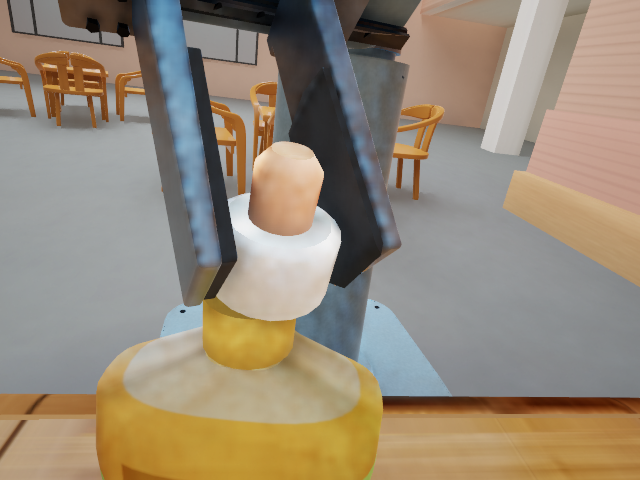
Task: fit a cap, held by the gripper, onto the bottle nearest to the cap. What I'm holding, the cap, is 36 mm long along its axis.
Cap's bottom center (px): (269, 277)
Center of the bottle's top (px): (251, 291)
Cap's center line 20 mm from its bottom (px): (281, 213)
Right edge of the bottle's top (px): (299, 294)
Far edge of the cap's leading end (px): (271, 243)
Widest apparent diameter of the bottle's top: 97 px
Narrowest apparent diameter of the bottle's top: 50 px

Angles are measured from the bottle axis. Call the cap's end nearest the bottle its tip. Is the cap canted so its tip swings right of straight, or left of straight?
Left

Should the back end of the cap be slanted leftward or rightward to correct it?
It should be slanted leftward.

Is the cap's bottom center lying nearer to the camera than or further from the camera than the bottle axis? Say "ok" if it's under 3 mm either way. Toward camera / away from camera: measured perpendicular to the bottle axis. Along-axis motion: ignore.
ok

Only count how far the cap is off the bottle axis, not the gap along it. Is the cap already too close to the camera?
No

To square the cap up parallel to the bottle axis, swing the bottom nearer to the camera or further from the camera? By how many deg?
Nearer, 12°
